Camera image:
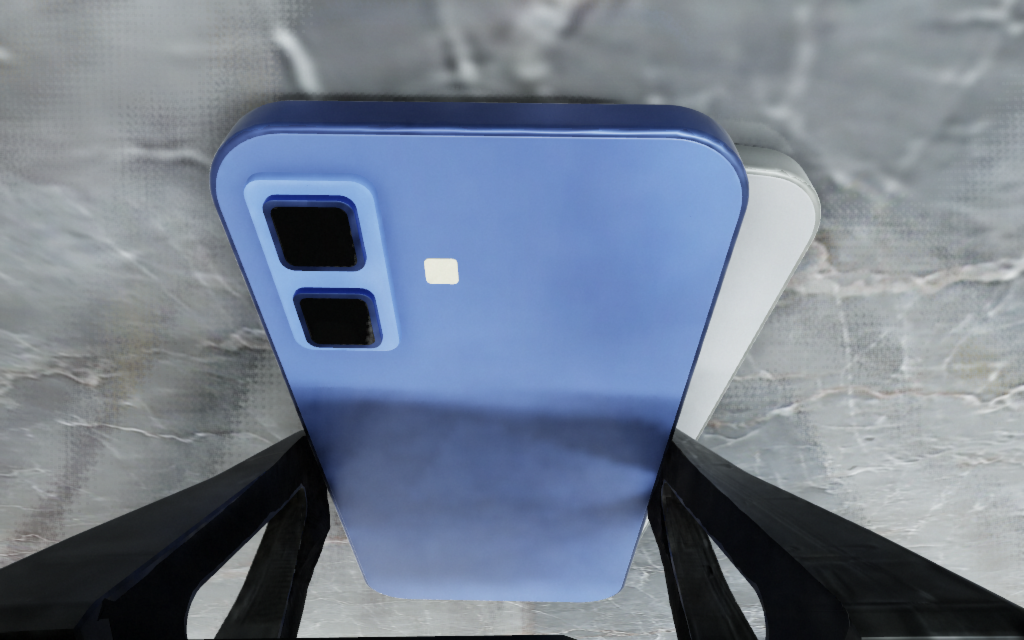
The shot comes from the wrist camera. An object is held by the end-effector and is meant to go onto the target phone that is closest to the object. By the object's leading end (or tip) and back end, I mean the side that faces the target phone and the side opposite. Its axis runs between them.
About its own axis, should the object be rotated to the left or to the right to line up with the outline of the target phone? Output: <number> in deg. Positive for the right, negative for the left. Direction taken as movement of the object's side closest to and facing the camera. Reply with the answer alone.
6
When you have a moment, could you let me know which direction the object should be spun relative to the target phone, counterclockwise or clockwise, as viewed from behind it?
Clockwise
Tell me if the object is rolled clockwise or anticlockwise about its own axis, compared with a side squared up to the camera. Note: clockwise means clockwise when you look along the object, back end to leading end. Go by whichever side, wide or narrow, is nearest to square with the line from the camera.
anticlockwise
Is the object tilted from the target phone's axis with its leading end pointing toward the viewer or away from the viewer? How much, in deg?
0°
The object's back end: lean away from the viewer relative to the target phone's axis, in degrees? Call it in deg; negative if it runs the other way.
0
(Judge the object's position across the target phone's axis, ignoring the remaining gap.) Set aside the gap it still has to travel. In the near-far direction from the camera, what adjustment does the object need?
Move it farther from the camera.
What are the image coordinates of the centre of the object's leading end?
(490, 431)
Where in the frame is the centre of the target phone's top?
(543, 437)
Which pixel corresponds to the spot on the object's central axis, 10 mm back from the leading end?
(488, 473)
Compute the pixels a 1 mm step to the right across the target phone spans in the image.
4.4
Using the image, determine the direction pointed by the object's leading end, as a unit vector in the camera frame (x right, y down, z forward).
[0.02, -0.71, 0.70]
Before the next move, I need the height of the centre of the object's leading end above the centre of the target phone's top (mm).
5.8 mm
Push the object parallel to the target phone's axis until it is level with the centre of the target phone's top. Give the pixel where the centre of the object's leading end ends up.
(491, 409)
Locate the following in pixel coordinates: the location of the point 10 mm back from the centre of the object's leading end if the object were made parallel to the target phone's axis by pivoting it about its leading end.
(488, 473)
